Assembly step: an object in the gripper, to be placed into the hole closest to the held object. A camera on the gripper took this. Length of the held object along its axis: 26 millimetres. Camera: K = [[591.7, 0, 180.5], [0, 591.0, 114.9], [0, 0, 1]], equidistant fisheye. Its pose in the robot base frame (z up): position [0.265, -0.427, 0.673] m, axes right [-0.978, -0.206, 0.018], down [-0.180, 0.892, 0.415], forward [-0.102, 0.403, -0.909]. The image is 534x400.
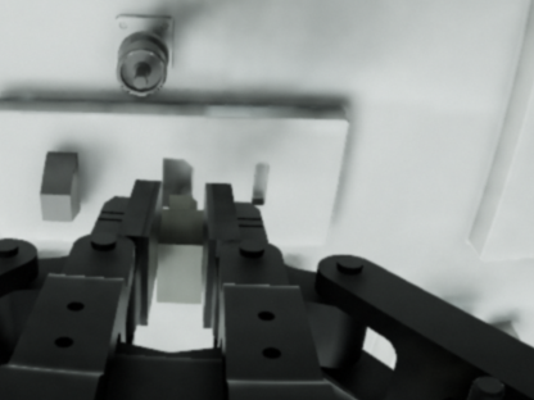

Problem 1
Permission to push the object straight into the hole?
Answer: No. Tilt the object's rear end 3.3 deg to the right, pivoting on its leading end. Move the object 1.3 mm to the left and 1.1 mm nearer to the camera. Then push it straight in.
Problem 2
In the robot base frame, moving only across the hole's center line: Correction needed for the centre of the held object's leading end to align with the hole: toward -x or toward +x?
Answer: +x
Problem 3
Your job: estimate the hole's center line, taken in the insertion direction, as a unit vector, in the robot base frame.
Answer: [0.00, 0.00, -1.00]
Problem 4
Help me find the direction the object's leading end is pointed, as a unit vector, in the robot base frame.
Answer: [-0.05, -0.04, -1.00]
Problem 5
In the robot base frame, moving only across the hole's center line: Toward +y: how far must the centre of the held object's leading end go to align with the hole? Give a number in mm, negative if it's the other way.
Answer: -0.8
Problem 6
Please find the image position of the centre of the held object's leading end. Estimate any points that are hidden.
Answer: (183, 218)
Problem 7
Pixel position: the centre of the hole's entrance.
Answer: (178, 183)
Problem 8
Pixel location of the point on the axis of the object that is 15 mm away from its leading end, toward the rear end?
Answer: (181, 249)
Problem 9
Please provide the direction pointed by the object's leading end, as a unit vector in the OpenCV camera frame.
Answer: [0.04, -0.44, 0.90]
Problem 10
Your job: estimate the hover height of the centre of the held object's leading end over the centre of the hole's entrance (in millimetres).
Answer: 18.2
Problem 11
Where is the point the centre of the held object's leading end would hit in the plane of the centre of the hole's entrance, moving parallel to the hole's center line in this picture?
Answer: (182, 186)
